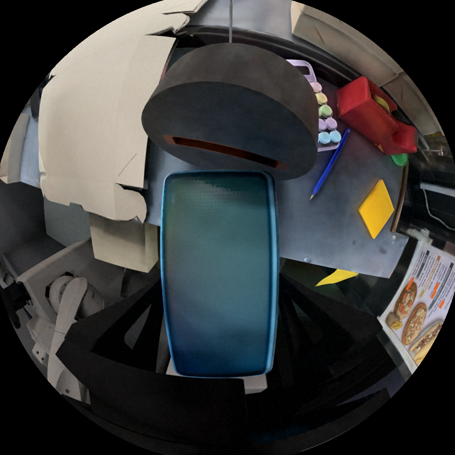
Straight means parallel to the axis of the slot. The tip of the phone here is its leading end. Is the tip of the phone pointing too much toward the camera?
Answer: No
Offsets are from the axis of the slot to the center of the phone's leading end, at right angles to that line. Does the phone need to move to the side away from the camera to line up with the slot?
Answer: No
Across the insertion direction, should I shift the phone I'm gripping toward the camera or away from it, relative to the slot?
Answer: I should shift it toward the camera.
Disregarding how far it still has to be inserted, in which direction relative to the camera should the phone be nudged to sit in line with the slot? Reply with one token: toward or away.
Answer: toward
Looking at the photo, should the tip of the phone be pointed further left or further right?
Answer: It should be pointed further right.
